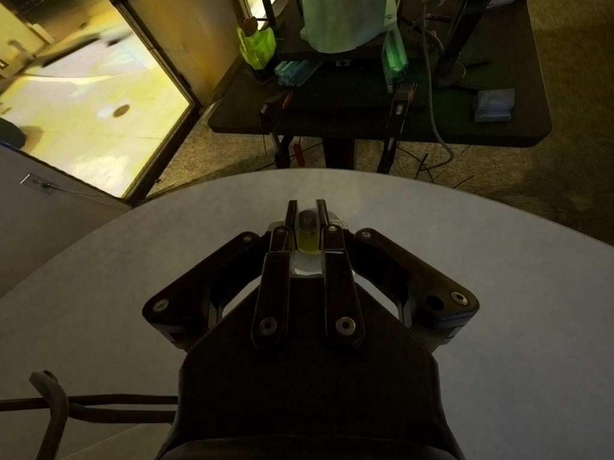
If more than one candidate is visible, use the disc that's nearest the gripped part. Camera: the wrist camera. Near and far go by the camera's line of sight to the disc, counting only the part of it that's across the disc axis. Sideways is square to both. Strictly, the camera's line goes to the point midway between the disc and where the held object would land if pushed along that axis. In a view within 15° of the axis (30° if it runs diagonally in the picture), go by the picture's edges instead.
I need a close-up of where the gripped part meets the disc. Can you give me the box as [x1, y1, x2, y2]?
[260, 170, 360, 270]
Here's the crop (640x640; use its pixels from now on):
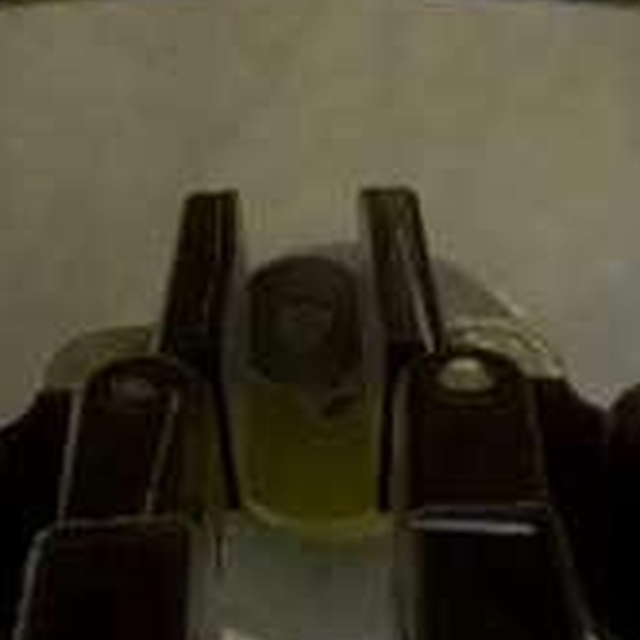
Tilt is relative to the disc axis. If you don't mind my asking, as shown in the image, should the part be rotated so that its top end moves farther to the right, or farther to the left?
Its top end should move 9° farther to the left.
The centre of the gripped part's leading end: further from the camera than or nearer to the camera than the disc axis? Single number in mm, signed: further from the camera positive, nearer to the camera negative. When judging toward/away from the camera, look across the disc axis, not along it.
+6.6
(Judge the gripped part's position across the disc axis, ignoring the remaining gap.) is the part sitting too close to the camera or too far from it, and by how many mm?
too far from the camera, 6.6 mm
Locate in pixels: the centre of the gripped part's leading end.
[304, 326]
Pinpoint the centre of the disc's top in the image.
[328, 390]
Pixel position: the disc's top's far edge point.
[278, 286]
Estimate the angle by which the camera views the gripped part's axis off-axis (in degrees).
23
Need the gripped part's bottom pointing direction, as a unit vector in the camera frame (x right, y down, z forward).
[0.02, 0.34, 0.94]
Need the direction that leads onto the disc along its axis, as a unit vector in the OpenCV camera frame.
[0.21, 0.39, 0.90]
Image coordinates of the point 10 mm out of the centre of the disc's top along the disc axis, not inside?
[314, 360]
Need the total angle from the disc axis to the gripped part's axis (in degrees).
11
